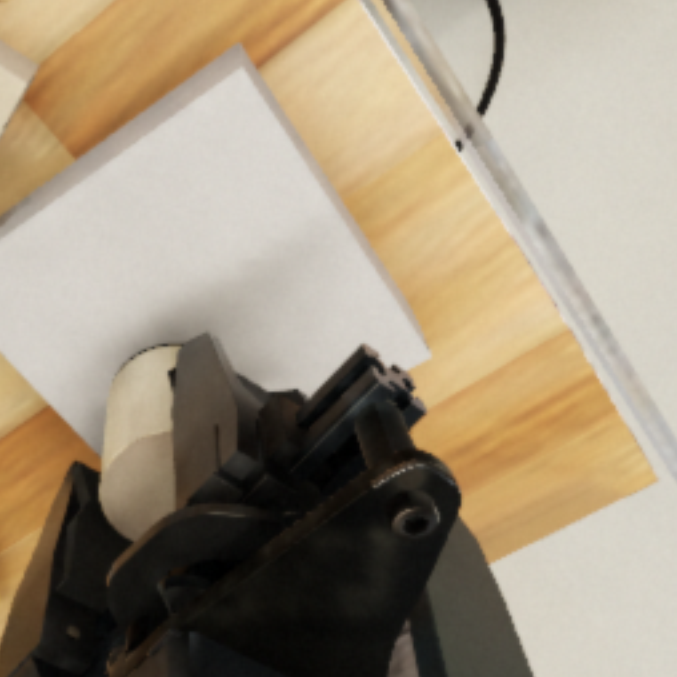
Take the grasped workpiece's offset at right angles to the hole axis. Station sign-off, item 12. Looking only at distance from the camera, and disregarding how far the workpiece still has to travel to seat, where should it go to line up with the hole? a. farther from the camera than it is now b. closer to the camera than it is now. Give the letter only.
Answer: a
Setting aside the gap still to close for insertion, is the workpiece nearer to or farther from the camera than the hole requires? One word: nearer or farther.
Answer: nearer
